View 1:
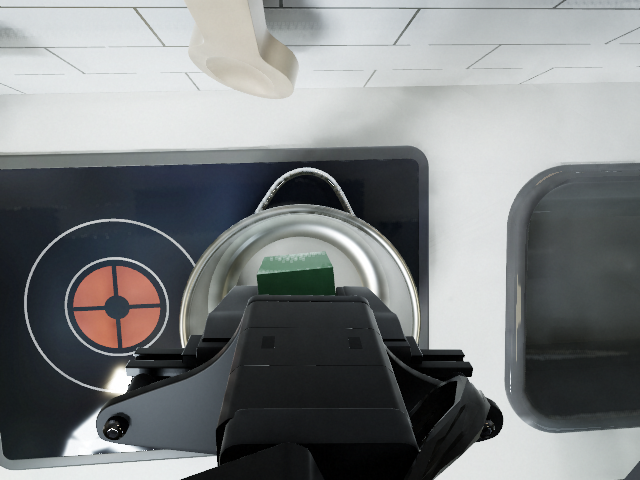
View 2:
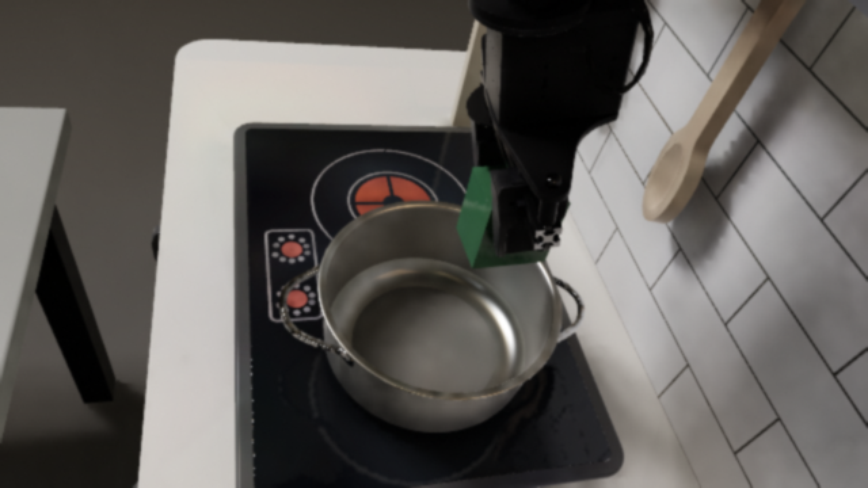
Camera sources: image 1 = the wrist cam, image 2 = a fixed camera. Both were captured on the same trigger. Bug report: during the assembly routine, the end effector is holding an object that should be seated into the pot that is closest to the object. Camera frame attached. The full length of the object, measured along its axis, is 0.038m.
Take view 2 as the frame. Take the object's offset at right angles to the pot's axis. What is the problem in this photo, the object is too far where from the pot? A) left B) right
B

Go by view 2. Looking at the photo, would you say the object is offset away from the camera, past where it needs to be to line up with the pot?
Yes

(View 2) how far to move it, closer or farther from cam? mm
closer, 12.5 mm
